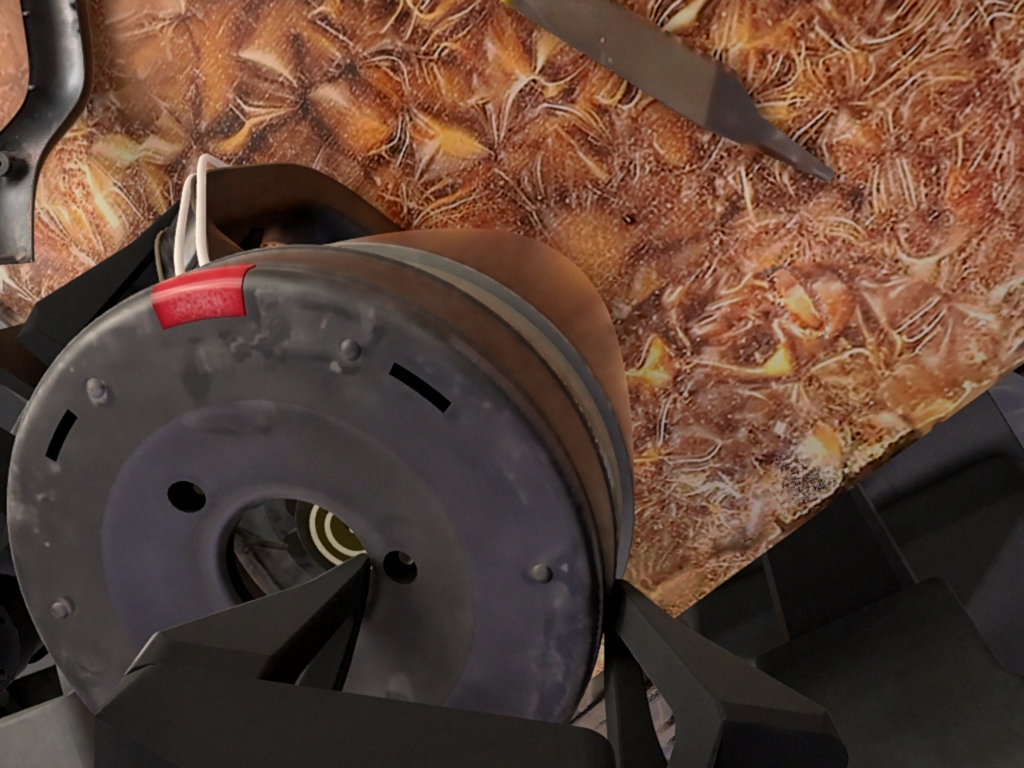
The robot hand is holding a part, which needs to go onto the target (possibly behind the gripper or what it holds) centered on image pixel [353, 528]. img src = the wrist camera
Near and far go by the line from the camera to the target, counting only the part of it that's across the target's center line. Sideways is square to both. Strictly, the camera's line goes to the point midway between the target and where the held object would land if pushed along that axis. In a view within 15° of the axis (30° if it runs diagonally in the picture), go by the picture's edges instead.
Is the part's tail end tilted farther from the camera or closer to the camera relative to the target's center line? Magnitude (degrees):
0 degrees
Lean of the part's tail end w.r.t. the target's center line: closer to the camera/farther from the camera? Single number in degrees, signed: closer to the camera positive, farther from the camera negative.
0
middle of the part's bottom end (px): (332, 530)
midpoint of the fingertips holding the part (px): (490, 588)
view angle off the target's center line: 35 degrees
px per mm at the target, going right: 3.6
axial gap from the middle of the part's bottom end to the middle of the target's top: 3 mm
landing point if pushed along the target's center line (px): (336, 525)
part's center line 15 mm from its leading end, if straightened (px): (308, 558)
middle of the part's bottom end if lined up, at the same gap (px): (348, 534)
